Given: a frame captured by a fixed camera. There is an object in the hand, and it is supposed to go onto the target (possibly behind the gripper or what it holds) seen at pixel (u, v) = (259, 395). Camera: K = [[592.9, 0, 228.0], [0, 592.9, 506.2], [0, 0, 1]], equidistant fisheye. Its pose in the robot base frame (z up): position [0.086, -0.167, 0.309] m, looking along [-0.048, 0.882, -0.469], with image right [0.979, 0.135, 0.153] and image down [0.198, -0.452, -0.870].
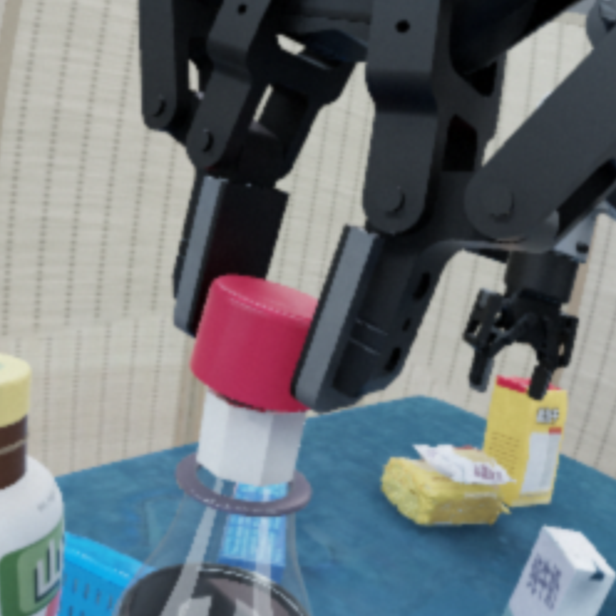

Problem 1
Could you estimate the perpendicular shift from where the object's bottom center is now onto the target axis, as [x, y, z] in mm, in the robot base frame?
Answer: [1.8, 3.0, 0.0]
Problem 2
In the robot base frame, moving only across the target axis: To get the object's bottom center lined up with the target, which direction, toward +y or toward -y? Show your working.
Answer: Move to the right ≈ 1.9 mm, along [1.00, 0.04, 0.00]
Move further from the camera ≈ 3.0 mm, along [-0.04, 1.00, 0.00]
y: 1.9 × 0.04 + 3.0 × 1.0 = 3.1 mm
Final answer: +y
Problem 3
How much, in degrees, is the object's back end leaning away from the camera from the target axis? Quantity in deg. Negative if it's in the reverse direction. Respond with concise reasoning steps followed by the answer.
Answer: If it were straight, the object would be seen about 75° from end-on
It's seen about 70° from end-on
Its back end leans 75 - 70 = 5° nearer to the camera, so its bottom points further from the camera
Final answer: -5
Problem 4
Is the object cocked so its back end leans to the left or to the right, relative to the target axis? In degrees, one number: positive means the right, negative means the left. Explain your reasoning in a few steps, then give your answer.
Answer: Bottom at [253, 379]
20 mm back along its center line: [281, 297]
If it were straight, that would be at [269, 293]
The difference has a component of 12.4 px to the right
At about 4.66 px/mm, that's 12.4 / 4.66 = 2.7 mm
Its back end leans asin(2.7 / 20) = 8° that way, so its bottom points to the left
Final answer: 8
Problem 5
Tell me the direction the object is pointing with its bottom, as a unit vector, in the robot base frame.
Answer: [-0.14, 0.08, -0.99]
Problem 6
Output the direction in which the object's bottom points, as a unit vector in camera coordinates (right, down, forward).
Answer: [-0.27, 0.79, 0.54]
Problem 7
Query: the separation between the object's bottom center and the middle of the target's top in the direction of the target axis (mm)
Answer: 4.5 mm
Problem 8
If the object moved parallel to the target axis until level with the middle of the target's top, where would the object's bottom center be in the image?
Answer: [250, 397]
